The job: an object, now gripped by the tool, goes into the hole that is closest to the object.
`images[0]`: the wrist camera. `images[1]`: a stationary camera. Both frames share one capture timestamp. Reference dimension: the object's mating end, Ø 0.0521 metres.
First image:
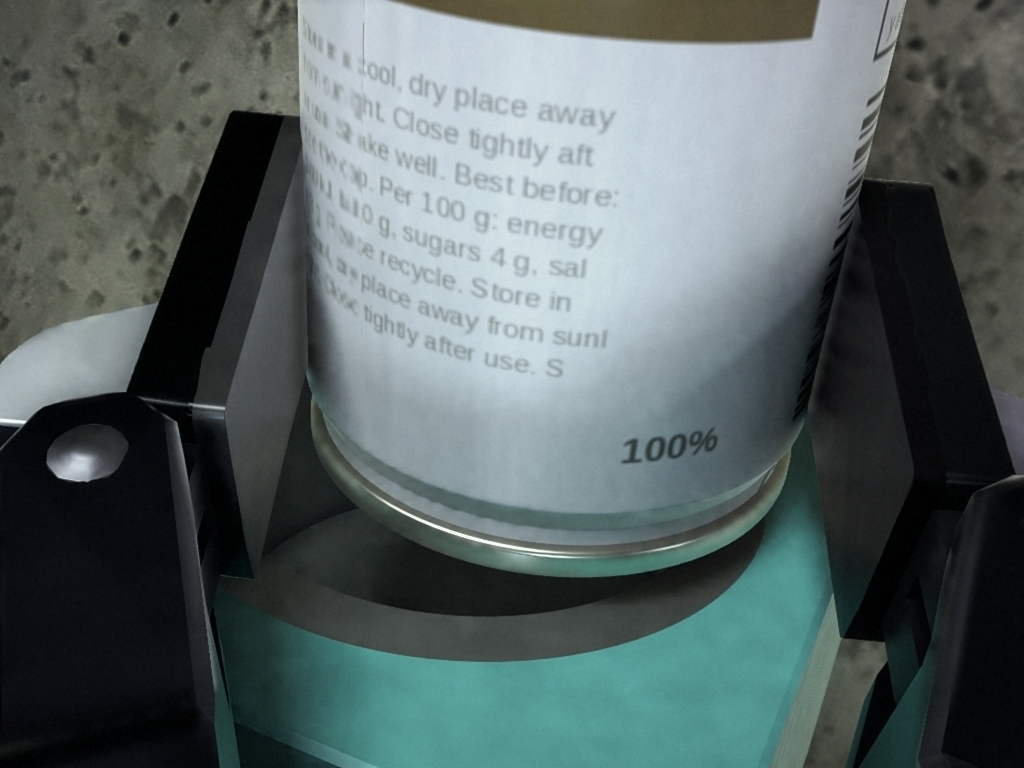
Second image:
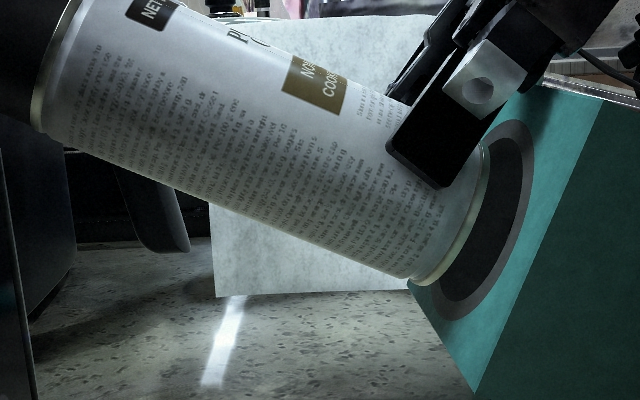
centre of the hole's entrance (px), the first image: [467, 460]
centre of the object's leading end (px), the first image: [549, 423]
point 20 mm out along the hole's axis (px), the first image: [479, 296]
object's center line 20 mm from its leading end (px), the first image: [568, 256]
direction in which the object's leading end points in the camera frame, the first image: [-0.07, 0.85, 0.52]
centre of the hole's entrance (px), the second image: [477, 218]
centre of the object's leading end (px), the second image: [449, 213]
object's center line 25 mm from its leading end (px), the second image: [380, 183]
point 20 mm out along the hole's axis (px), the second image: [419, 198]
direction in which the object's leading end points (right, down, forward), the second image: [0.91, 0.38, 0.16]
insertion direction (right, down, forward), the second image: [0.93, 0.32, 0.17]
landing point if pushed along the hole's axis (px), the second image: [466, 219]
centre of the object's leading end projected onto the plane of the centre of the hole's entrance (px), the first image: [544, 471]
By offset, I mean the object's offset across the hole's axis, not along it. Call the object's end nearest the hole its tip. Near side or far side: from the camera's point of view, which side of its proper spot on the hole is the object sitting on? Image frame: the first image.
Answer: Near side
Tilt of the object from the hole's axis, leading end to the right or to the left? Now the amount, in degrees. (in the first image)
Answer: 0 degrees
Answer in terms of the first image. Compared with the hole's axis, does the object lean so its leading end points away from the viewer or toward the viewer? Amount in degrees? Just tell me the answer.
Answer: 4 degrees away
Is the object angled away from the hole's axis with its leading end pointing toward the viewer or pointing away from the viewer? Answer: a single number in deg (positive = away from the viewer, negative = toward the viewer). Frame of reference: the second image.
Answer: -1
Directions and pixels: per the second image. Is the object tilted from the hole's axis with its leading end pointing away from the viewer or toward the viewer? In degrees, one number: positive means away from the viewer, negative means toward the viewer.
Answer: -1
